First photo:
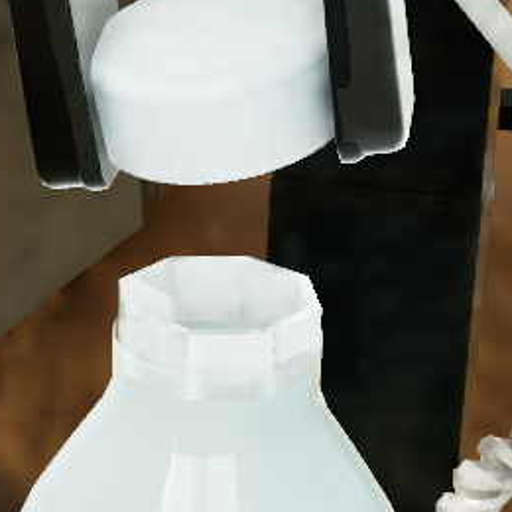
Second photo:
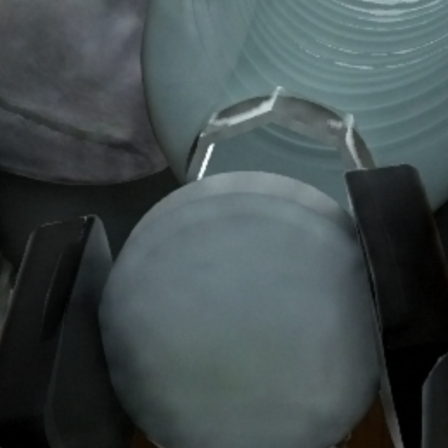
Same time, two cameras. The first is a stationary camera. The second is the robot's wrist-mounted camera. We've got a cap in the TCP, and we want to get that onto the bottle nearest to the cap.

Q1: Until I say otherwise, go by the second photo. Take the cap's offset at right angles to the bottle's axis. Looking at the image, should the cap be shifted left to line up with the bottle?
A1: Yes
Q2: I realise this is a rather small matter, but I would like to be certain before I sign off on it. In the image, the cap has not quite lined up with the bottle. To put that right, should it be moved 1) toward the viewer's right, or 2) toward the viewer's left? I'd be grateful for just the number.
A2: 2
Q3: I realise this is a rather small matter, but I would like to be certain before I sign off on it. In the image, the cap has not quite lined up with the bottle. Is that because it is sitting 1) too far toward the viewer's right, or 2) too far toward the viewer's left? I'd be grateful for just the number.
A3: 1
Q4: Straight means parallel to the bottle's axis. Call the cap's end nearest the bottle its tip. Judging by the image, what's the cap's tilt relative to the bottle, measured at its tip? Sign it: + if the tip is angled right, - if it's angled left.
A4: -3°
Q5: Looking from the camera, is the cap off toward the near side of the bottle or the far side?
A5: Far side
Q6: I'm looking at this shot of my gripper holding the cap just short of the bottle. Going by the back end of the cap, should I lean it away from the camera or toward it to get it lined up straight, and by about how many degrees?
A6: Away from the camera, 14°
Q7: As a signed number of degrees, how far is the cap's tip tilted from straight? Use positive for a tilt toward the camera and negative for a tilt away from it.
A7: -14°
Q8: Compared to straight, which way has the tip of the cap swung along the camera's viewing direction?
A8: Away from the camera
